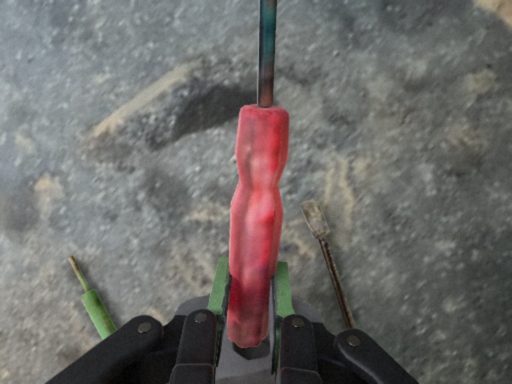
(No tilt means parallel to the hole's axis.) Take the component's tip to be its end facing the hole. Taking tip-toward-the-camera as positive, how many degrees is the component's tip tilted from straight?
2 degrees

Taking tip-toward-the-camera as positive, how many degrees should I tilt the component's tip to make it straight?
-2 degrees

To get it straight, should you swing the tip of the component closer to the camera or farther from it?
farther

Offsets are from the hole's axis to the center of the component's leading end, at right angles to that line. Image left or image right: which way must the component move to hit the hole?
Image right

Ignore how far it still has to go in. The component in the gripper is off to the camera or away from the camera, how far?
To the camera, 9.6 mm.

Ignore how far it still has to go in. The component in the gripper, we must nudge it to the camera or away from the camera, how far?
Away from the camera, 9.6 mm.

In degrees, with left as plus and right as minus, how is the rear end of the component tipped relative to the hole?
-8°

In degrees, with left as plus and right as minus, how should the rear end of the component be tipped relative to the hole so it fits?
+8°
